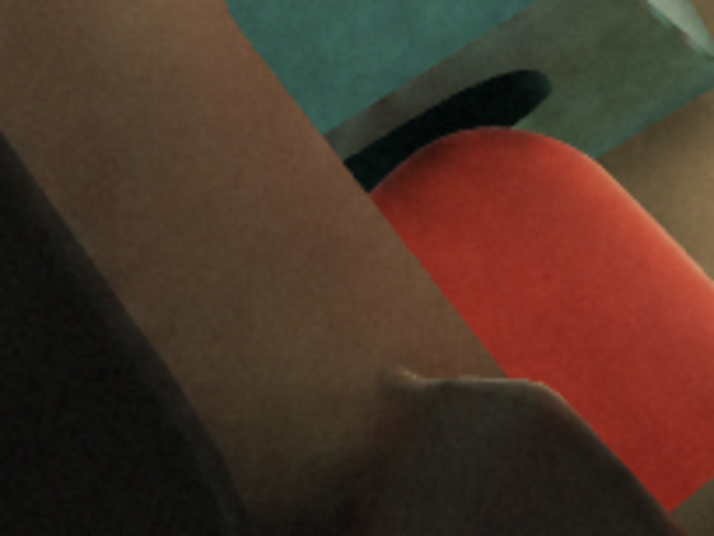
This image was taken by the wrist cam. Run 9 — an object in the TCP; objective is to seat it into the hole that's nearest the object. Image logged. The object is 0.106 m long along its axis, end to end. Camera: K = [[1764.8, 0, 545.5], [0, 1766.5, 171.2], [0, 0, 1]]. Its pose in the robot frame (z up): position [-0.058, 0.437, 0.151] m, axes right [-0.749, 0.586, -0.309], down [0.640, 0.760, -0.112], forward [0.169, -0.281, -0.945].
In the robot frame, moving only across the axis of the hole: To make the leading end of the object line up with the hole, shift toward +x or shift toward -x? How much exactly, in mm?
-x, 0.1 mm
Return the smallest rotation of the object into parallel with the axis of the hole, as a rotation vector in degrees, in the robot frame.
[-4, 1, -11]
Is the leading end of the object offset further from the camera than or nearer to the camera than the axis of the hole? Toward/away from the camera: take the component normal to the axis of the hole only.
Nearer
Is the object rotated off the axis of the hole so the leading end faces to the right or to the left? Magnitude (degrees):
Left, 9°
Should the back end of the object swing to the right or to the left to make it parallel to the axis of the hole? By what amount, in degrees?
Left, 9°
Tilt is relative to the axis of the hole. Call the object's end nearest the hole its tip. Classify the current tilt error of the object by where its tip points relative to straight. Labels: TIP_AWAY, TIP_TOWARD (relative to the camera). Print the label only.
TIP_AWAY
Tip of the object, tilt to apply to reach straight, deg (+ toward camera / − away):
7°
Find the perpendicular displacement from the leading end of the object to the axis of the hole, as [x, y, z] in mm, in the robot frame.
[-0.1, 0.0, -2.2]
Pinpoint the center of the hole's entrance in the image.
[406, 159]
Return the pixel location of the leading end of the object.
[408, 178]
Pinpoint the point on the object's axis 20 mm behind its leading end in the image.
[513, 319]
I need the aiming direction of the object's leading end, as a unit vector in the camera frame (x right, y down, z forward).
[-0.58, -0.73, 0.35]
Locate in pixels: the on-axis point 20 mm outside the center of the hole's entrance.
[487, 319]
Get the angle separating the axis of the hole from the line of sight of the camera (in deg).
73°
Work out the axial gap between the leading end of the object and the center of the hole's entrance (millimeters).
2.6 mm
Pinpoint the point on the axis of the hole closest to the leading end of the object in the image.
[416, 179]
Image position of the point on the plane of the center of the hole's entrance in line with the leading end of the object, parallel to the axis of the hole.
[397, 157]
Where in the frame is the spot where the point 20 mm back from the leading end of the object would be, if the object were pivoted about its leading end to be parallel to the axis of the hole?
[490, 340]
